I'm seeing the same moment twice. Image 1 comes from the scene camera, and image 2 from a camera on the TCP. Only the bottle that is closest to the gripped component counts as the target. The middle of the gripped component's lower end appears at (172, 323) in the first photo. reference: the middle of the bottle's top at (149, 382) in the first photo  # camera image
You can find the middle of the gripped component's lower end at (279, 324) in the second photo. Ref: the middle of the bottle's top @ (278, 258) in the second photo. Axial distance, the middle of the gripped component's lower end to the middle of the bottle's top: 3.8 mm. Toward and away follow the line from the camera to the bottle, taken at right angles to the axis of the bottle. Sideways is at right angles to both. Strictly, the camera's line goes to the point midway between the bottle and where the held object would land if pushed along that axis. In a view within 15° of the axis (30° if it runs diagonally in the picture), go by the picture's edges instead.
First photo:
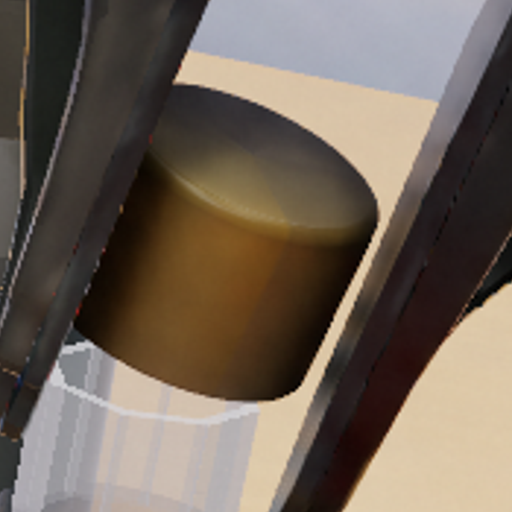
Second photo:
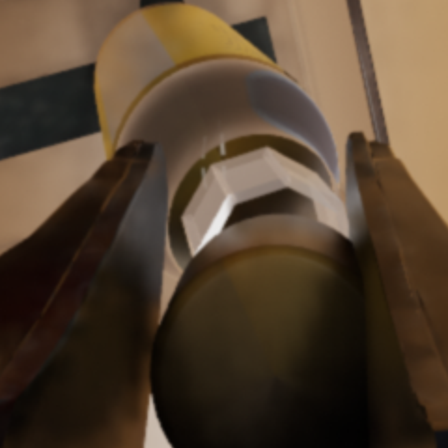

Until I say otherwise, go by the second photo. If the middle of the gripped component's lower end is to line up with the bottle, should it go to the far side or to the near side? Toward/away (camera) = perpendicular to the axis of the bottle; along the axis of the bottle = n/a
near side

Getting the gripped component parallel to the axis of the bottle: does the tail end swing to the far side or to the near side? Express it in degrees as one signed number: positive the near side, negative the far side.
-11

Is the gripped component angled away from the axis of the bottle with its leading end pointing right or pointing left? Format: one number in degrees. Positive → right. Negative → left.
8

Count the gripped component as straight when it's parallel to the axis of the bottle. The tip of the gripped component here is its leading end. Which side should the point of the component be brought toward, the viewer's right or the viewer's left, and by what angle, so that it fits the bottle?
The viewer's left, 8°
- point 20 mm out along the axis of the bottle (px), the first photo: (190, 180)
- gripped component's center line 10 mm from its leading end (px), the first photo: (213, 235)
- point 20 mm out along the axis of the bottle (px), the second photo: (314, 317)
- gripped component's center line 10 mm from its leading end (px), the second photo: (277, 349)
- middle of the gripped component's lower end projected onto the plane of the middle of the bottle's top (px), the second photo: (273, 312)
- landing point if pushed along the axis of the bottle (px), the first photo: (165, 360)
